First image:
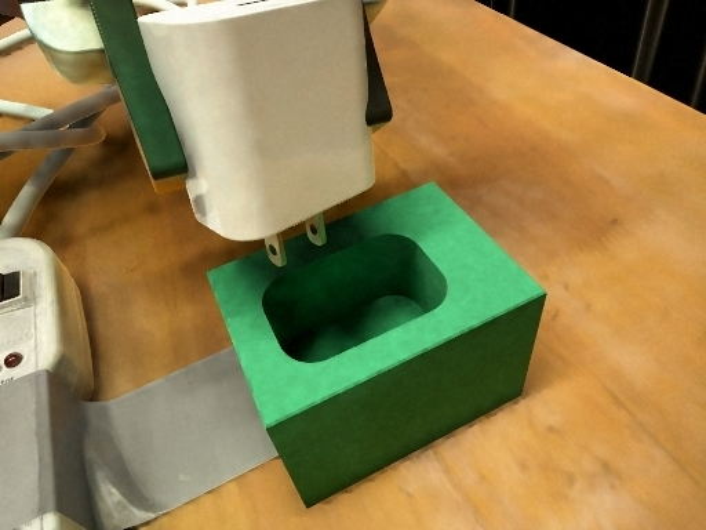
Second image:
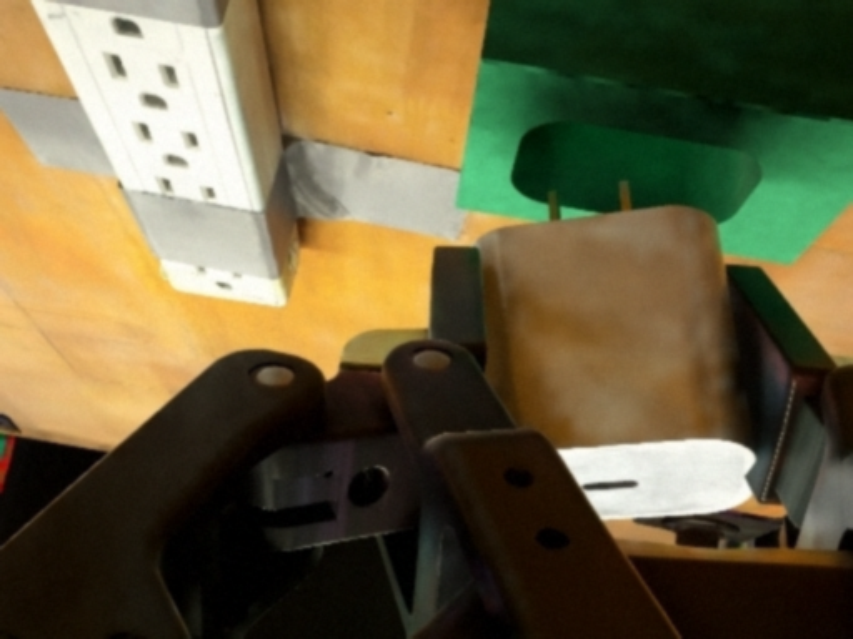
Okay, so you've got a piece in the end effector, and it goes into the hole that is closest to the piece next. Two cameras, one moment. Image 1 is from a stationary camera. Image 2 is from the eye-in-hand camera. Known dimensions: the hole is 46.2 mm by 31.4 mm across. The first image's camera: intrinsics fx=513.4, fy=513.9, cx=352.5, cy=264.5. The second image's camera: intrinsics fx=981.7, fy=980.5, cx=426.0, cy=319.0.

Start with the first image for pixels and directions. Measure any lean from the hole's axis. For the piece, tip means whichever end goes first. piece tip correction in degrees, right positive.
3
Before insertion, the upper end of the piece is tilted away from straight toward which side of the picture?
Right
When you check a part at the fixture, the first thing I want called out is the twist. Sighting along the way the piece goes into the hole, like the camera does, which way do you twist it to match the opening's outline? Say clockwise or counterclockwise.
clockwise
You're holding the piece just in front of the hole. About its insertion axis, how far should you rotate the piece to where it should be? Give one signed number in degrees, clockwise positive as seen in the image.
+18°
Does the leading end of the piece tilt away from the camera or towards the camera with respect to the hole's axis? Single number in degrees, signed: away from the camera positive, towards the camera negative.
-13
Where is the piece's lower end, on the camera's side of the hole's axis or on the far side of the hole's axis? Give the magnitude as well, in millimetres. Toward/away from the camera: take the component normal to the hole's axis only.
Far side, 8 mm
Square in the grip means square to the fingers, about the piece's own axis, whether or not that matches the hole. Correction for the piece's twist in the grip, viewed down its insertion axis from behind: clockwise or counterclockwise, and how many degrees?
Clockwise 17°
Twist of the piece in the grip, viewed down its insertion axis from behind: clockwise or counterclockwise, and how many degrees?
Counterclockwise 17°
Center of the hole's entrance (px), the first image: (353, 291)
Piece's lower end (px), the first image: (298, 253)
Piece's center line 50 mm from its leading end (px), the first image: (260, 44)
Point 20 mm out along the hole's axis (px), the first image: (344, 236)
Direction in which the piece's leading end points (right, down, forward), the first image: [0.09, 0.83, 0.54]
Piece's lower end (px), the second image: (588, 192)
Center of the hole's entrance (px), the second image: (631, 178)
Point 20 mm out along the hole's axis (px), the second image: (622, 270)
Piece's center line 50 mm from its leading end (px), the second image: (606, 439)
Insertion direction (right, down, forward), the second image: [0.16, -0.92, 0.37]
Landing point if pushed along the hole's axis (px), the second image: (594, 142)
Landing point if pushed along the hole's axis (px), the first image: (305, 280)
